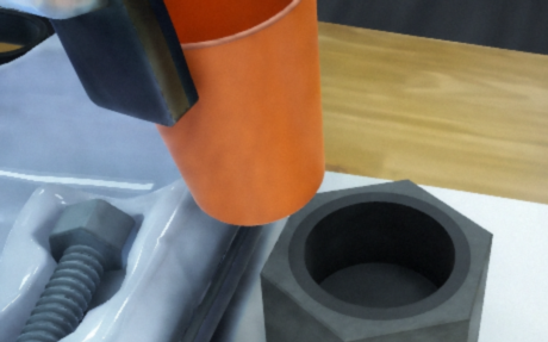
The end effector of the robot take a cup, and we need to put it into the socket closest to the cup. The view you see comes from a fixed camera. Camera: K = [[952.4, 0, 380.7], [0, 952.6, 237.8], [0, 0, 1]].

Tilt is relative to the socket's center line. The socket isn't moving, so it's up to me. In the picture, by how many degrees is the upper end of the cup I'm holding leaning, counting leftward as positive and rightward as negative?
7°
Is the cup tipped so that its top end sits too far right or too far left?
left
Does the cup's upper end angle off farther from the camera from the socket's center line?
no
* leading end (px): (258, 177)
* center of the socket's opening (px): (379, 251)
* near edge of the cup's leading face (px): (257, 228)
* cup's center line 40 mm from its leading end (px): (219, 28)
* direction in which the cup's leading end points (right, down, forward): [0.09, 0.66, 0.75]
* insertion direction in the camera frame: [-0.02, 0.73, 0.68]
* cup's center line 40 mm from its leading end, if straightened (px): (245, 17)
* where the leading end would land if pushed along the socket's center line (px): (265, 254)
